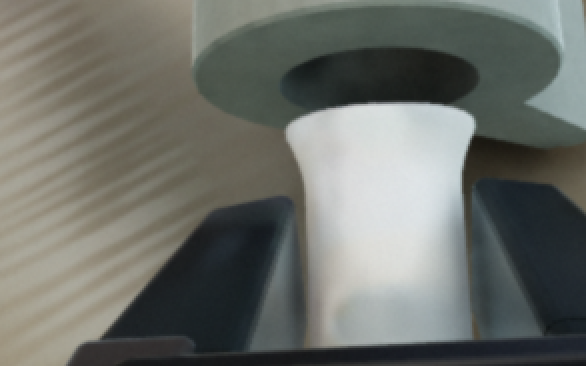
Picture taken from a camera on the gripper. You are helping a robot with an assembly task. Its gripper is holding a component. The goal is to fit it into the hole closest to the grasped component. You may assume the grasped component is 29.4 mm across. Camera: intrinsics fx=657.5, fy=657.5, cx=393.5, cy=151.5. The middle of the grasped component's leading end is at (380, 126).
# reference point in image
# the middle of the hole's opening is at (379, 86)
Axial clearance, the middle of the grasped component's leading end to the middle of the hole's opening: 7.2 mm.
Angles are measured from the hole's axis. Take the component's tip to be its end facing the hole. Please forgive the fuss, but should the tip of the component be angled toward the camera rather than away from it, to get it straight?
No
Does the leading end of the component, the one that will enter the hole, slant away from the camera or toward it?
toward
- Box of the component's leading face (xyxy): [285, 101, 474, 144]
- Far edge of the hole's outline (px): (381, 116)
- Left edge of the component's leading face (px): (286, 131)
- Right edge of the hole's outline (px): (479, 81)
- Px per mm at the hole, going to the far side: 2.1
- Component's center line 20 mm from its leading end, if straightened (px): (387, 254)
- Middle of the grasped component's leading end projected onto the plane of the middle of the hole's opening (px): (378, 83)
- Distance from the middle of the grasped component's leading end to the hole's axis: 2 mm
